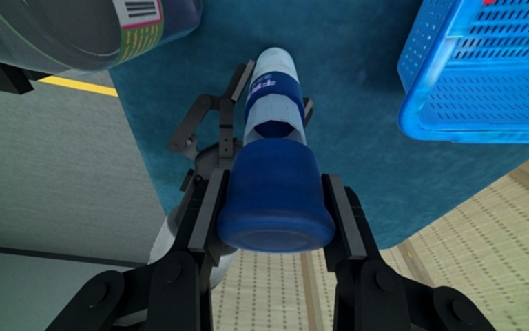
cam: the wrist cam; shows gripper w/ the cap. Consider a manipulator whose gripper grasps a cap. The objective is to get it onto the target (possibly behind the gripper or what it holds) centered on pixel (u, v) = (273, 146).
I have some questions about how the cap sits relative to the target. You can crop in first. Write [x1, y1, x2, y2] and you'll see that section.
[180, 90, 360, 270]
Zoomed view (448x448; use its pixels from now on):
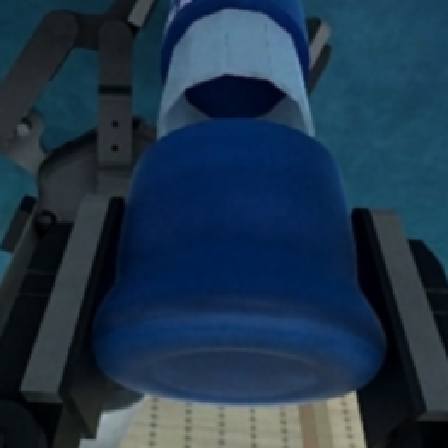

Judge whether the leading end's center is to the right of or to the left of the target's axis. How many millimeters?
right, 0.5 mm

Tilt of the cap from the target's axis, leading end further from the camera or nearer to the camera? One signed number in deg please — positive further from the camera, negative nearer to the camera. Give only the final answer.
-9.8

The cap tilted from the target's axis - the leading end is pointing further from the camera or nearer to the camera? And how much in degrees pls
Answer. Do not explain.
nearer, 9.8 degrees

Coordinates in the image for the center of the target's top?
x=233, y=140

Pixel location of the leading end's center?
x=235, y=193

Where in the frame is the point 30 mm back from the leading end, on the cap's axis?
x=234, y=330

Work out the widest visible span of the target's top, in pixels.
158 px

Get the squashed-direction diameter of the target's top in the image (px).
128 px

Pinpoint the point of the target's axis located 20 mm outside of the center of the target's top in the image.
x=233, y=195

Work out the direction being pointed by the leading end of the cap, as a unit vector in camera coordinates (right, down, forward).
[0.04, -0.79, 0.61]

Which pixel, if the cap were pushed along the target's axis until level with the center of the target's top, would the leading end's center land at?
x=235, y=140
